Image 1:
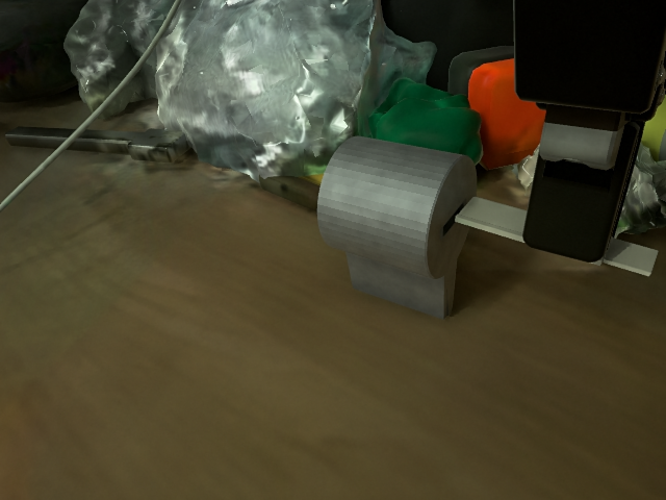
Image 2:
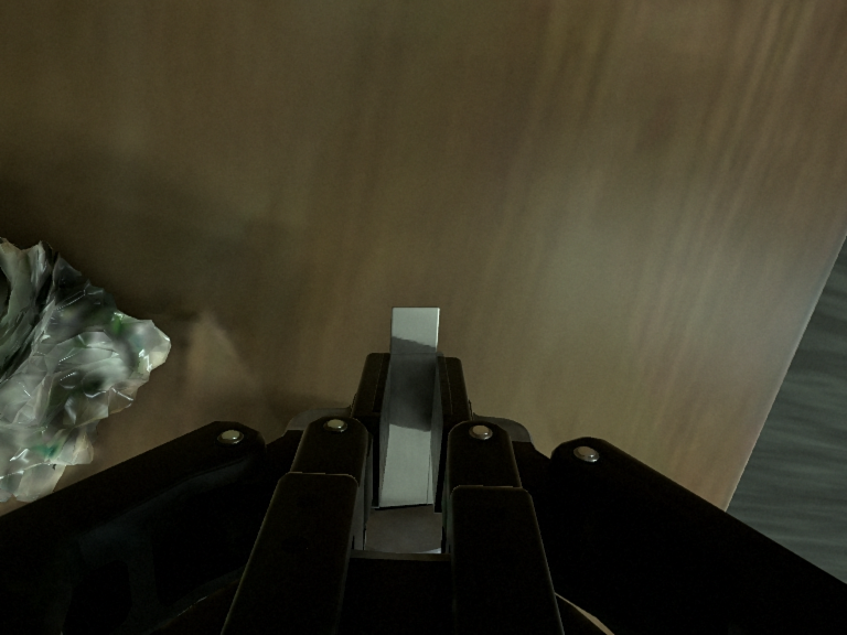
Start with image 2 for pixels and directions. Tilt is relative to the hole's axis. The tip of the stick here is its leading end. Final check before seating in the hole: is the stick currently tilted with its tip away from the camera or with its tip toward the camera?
It is tilted with its tip 3° toward the camera.
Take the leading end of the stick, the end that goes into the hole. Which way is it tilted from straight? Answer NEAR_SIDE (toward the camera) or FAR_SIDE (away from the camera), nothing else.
NEAR_SIDE
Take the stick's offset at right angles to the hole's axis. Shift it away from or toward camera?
Away
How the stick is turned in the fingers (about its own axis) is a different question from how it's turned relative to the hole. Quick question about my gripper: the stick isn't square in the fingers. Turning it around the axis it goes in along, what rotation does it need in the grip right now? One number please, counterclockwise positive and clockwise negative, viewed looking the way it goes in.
-13°
